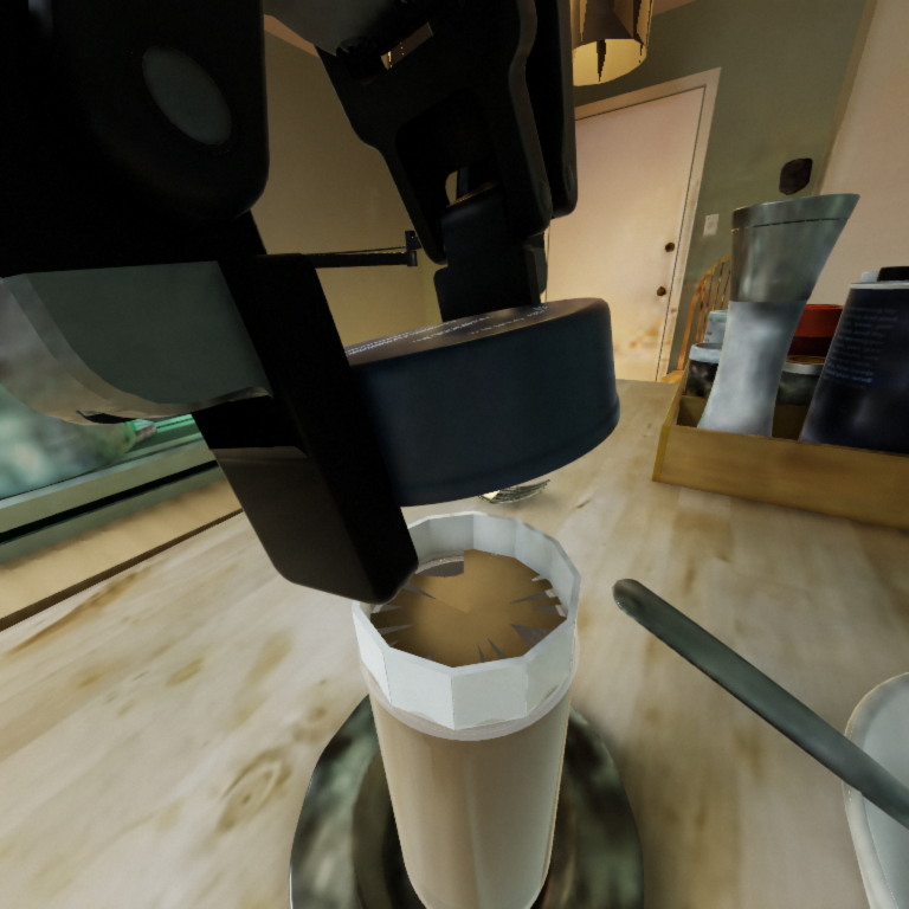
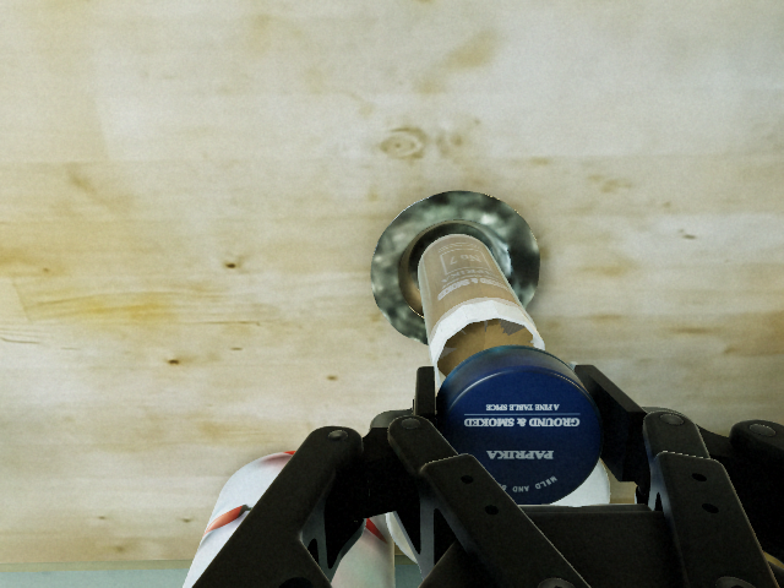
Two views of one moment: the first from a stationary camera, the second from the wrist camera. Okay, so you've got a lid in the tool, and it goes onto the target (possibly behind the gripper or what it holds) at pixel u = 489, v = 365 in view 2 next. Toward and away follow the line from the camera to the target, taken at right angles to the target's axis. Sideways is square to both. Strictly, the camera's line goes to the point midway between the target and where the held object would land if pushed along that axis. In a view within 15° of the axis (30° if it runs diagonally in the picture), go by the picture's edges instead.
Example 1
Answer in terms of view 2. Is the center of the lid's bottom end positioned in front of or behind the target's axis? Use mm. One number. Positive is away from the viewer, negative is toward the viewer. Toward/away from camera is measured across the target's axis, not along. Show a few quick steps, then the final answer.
View 2: leading end at (509, 415), target at (489, 365)
View 1: leading end at (456, 428), target at (465, 571)
Let g be the gap along the axis, d the offset away from view 2's camera, and s the offset to the right in view 2
s ≈ 0.2 mm
In view 2 it looks 17.9 mm out along the axis: 0.59 g + 0.81 d = 17.9
In view 1 it looks 23.6 mm out along the axis: 0.76 g - 0.13 d + 0.64 s = 23.6
Solving: g = 30.8 mm, d = -0.4 mm
=> -0.4
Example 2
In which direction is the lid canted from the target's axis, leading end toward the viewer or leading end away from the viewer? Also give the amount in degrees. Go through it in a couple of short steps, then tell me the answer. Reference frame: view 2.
If it were straight, the lid would be seen about 42° from end-on
It's seen about 33° from end-on
Its tail end leans 42 - 33 = 9° toward the viewer, so its leading end points away from the viewer
=> away, 9°
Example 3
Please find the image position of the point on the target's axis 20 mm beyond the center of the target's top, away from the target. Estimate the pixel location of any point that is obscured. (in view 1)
(461, 485)
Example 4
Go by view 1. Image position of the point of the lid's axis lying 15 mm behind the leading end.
(436, 339)
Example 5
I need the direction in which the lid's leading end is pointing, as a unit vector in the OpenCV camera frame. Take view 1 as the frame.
[0.21, 0.91, 0.37]
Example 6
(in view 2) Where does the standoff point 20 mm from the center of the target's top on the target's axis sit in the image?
(501, 396)
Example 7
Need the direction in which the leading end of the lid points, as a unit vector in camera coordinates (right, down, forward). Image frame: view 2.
[0.05, -0.27, 0.96]
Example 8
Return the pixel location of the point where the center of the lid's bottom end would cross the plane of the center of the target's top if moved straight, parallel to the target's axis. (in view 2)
(489, 364)
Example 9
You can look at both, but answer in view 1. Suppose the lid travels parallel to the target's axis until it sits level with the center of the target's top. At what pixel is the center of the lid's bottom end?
(463, 570)
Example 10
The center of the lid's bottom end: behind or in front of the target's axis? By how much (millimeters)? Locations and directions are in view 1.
behind, 0.3 mm
